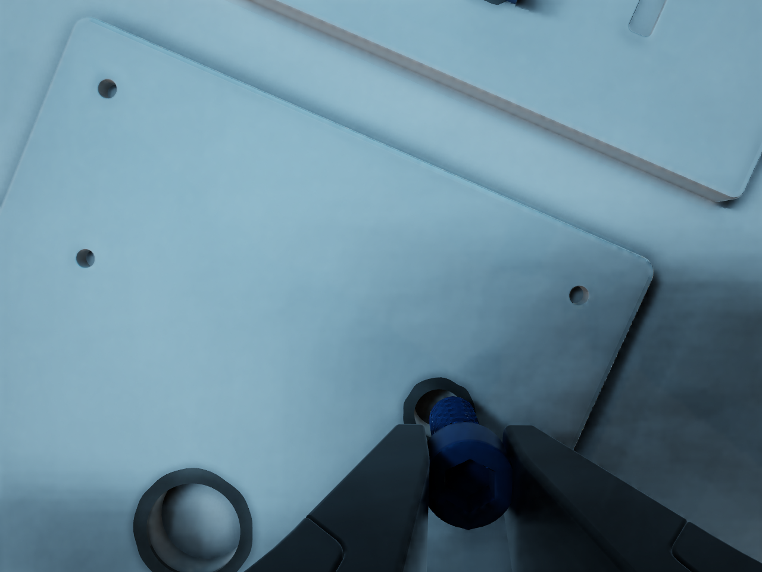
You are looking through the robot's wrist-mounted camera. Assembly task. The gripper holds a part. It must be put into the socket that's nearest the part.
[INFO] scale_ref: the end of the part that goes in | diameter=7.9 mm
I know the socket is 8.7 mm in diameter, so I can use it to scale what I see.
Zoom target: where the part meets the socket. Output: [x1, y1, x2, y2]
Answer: [370, 320, 530, 480]
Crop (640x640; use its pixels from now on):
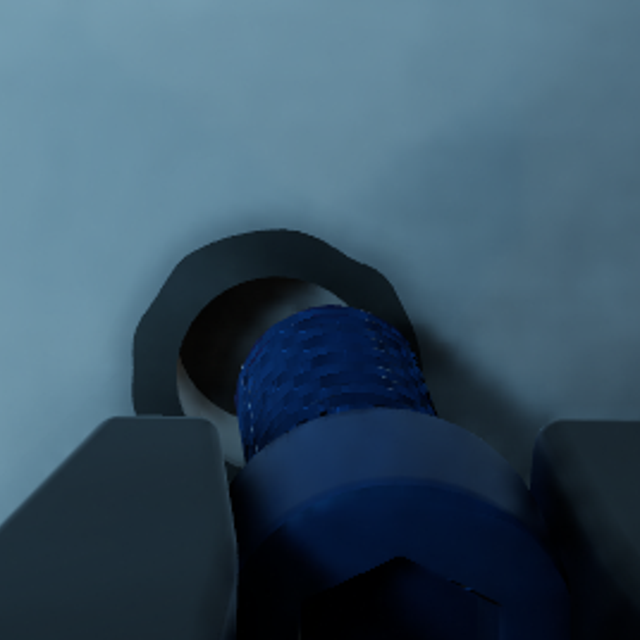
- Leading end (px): (329, 392)
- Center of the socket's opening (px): (276, 375)
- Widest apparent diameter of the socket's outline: 201 px
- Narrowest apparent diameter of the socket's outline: 196 px
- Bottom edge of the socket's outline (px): (276, 475)
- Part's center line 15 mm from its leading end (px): (362, 521)
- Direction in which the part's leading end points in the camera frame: [0.01, -0.14, 0.99]
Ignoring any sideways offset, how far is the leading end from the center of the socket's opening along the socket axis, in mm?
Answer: Can't tell exactly from nearly end-on: roughly 0 to 14 mm. A look from the side would help.
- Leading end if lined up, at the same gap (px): (281, 405)
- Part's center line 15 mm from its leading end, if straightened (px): (349, 482)
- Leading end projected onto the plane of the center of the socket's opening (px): (322, 363)
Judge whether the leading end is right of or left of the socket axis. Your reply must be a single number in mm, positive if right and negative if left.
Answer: 2
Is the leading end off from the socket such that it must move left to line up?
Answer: Yes
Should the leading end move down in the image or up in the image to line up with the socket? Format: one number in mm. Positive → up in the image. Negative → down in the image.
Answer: -1
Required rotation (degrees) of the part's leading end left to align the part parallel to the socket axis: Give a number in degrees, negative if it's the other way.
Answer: -2
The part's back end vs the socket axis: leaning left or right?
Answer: Right
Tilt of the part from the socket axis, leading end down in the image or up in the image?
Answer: Up
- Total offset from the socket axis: 2 mm
